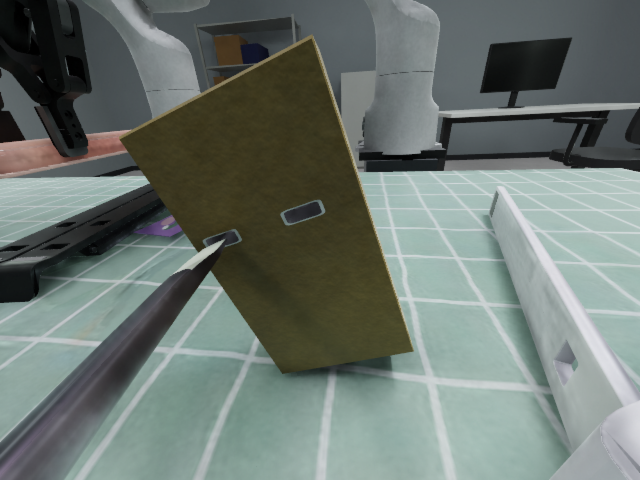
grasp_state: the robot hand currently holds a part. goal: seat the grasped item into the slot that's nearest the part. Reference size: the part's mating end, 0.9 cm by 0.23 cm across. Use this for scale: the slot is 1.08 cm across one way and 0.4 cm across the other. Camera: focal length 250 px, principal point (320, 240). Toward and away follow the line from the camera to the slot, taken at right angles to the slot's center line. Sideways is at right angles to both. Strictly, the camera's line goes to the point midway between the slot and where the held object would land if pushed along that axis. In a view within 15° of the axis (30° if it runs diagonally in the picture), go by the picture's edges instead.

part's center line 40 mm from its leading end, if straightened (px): (104, 363)
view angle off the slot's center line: 38°
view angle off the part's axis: 22°
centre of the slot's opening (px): (222, 240)

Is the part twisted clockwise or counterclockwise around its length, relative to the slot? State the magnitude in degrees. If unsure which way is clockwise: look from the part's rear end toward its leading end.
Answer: counterclockwise, 2°

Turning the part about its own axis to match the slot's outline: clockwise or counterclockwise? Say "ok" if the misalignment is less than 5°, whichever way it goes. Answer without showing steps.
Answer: ok

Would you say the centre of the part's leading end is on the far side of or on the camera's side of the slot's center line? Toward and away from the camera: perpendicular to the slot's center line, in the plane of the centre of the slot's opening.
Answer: far side

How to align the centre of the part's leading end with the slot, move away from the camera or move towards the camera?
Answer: towards

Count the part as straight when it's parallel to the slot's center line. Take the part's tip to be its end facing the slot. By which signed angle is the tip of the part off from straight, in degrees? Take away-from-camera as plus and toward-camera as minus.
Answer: +18°

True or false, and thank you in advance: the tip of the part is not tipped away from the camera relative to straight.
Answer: False

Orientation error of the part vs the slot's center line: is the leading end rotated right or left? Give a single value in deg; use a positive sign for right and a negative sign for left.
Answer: -1
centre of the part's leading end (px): (215, 244)
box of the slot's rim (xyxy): [204, 229, 239, 250]
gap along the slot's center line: 2.3 mm
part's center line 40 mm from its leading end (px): (151, 321)
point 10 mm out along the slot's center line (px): (206, 257)
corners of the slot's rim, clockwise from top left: (204, 239), (233, 229), (239, 240), (211, 250)
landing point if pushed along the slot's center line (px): (218, 241)
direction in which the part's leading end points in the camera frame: [-0.15, -0.27, 0.95]
